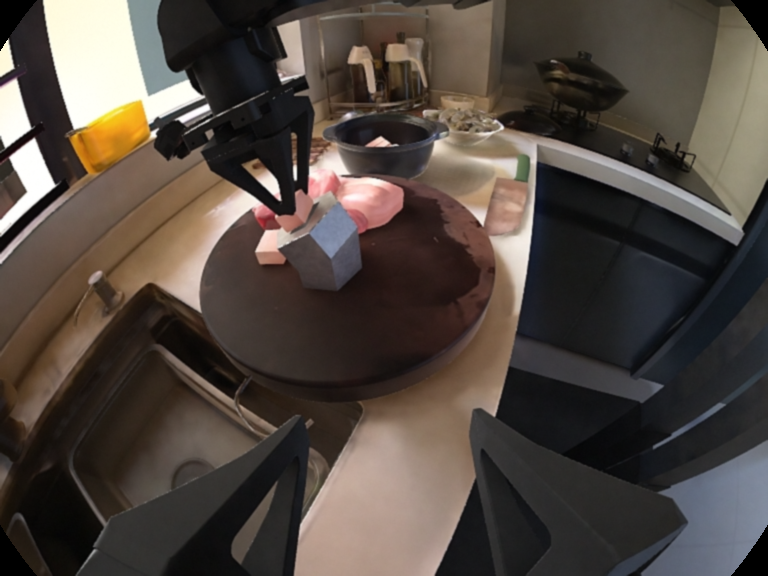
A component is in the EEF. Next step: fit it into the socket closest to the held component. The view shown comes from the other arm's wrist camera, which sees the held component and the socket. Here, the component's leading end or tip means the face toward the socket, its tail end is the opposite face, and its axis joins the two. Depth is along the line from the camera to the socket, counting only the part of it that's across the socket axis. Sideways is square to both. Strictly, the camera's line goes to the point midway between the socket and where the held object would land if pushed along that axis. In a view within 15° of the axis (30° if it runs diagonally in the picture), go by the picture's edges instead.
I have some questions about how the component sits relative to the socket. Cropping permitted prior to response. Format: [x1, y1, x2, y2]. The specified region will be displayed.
[240, 150, 340, 250]
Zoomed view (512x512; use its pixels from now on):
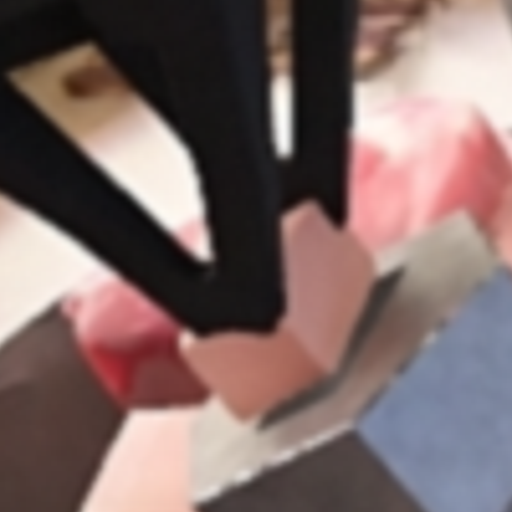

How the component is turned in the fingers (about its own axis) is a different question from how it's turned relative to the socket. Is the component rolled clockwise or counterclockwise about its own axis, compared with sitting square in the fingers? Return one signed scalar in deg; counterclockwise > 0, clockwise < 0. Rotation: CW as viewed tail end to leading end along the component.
7

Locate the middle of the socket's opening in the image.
x=331, y=345

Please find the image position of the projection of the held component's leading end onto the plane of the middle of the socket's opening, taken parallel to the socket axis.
x=319, y=354

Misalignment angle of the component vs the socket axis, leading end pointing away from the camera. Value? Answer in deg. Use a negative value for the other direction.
0

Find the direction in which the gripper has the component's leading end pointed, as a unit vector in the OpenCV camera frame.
[0.49, 0.64, 0.59]

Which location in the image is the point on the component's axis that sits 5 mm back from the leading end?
x=295, y=325

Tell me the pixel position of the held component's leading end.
x=312, y=346

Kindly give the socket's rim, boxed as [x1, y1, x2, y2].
[248, 260, 410, 437]

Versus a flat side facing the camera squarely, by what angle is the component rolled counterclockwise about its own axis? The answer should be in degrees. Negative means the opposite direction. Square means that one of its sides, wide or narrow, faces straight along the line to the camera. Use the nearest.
-30

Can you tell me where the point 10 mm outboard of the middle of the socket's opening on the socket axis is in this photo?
x=296, y=304

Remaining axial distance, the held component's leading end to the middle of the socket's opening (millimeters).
2.1 mm

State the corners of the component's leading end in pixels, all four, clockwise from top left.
x=293, y=320, x=379, y=268, x=334, y=376, x=241, y=431
